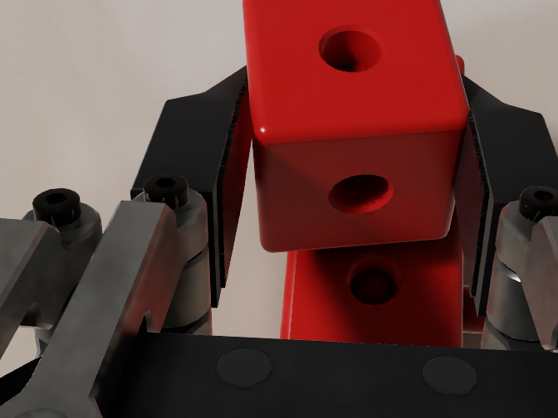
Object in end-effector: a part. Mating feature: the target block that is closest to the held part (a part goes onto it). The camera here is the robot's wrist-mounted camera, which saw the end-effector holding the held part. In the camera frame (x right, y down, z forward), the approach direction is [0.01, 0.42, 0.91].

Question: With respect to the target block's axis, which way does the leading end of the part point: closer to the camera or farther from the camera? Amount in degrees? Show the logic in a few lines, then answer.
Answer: If it were straight, the part would be seen about 23° from end-on
It's seen about 37° from end-on
Its back end leans 37 - 23 = 14° farther from the camera, so its leading end points closer to the camera
Final answer: closer, 14°
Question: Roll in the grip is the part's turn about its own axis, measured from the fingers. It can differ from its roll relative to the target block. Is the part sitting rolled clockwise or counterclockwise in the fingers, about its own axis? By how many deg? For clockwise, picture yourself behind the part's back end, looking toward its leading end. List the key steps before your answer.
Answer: Across its leading end, its midline runs from (256, 182) to (432, 168)
Square in the fingers, that would run from (256, 171) to (433, 179)
So it's rolled about 8° counterclockwise
Final answer: counterclockwise, 8°
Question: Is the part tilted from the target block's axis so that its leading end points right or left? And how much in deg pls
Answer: left, 1°
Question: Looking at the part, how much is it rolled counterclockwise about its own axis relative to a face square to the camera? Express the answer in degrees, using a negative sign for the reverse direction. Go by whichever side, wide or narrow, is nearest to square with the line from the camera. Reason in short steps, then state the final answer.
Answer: Across its leading end, its midline runs from (256, 182) to (432, 168)
Square to the camera, that would run from (256, 170) to (433, 180)
So it's rolled about 9° counterclockwise
Final answer: 9
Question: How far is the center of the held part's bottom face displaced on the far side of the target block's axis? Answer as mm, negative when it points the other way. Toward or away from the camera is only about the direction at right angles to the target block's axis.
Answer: 0.5
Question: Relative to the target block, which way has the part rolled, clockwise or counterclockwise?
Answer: counterclockwise
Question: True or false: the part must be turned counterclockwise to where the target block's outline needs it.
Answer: False
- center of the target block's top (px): (379, 194)
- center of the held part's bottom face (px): (344, 175)
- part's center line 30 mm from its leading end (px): (350, 68)
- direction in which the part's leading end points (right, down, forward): [-0.02, 0.63, 0.78]
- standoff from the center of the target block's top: 7.8 mm
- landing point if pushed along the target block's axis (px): (344, 190)
